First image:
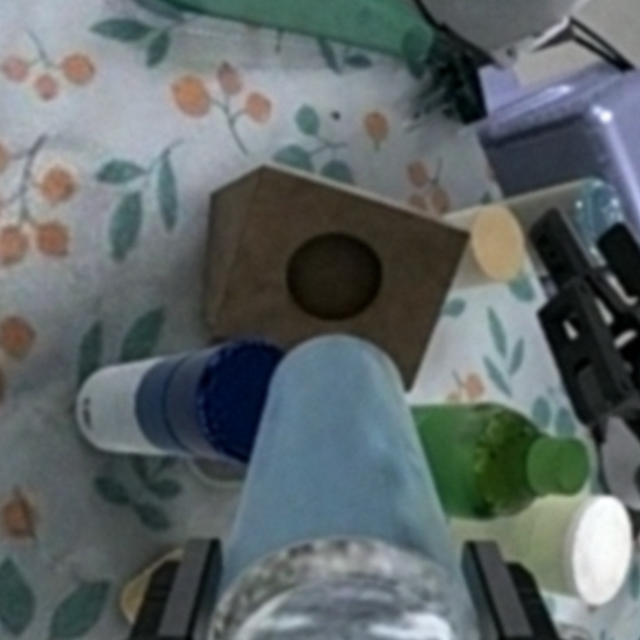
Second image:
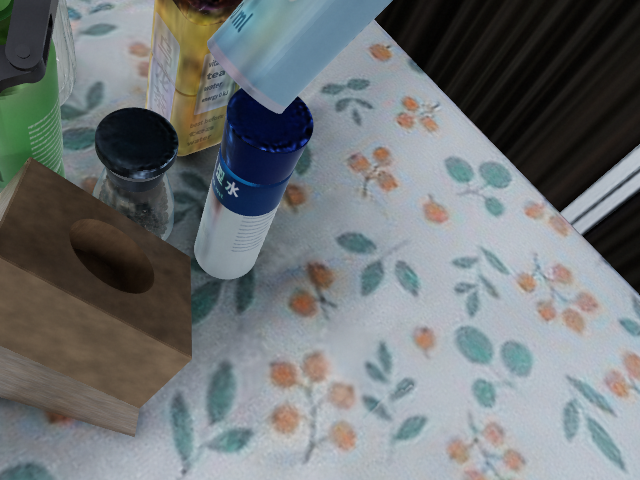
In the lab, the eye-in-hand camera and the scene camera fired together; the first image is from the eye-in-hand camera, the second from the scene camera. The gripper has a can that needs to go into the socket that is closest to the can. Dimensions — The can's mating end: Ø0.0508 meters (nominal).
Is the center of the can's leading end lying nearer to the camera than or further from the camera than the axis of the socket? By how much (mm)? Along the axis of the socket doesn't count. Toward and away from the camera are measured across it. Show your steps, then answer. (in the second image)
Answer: Leading end at (245, 77), socket at (113, 255)
Gap along the axis ≈ 117.7 mm
Pushed straight in, it lands at (107, 230)
Its miss has a component of 15.6 px further from the camera
Scale that way ≈ 0.93 px/mm
Offset = 15.6 / 0.93 = 16.8 mm
Answer: 16.8 mm further
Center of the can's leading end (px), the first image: (336, 400)
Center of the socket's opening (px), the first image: (334, 283)
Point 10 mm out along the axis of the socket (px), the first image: (334, 287)
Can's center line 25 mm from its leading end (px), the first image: (337, 426)
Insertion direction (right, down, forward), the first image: [-0.13, -0.41, 0.90]
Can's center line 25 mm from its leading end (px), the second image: (279, 40)
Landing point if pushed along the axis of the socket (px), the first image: (333, 321)
